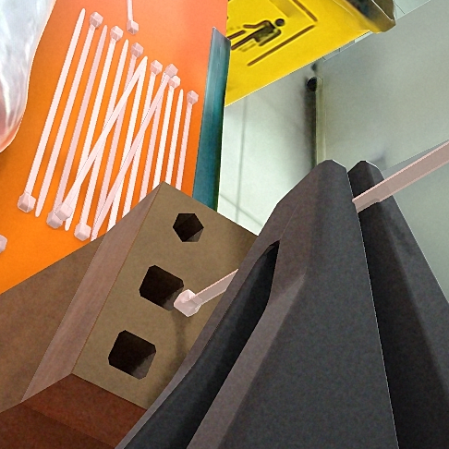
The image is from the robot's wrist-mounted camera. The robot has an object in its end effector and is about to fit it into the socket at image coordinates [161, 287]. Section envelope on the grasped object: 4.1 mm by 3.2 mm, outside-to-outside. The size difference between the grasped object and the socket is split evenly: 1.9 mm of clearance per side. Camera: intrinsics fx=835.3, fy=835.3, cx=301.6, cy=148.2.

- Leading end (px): (183, 305)
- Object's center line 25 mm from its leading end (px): (241, 271)
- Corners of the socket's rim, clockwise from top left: (151, 262), (185, 281), (172, 313), (136, 294)
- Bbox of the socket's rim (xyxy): [136, 262, 185, 313]
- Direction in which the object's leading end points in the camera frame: [-0.50, 0.38, 0.78]
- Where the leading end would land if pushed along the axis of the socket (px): (181, 306)
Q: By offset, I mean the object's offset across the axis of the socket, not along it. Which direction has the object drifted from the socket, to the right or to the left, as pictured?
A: It has drifted to the right.
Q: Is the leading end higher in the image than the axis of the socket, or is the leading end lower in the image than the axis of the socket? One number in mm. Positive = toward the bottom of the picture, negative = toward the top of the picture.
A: 3.2
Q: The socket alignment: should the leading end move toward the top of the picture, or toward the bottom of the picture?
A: Up
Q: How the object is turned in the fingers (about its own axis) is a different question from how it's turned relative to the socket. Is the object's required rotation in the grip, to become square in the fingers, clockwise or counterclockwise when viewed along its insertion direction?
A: Counterclockwise
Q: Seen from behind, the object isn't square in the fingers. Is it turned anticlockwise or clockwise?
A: clockwise
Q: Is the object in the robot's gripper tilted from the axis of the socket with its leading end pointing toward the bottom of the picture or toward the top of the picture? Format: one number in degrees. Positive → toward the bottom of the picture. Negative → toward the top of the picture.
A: 0
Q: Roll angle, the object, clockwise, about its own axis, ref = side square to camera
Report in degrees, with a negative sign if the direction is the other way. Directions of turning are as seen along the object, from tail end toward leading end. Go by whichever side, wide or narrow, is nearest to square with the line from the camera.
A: -25
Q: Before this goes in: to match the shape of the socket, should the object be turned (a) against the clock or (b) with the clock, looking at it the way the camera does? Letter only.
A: a
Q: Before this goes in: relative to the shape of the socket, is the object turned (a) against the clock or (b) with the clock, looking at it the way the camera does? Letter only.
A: b
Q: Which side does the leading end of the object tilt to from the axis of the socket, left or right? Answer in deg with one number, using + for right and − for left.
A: 1
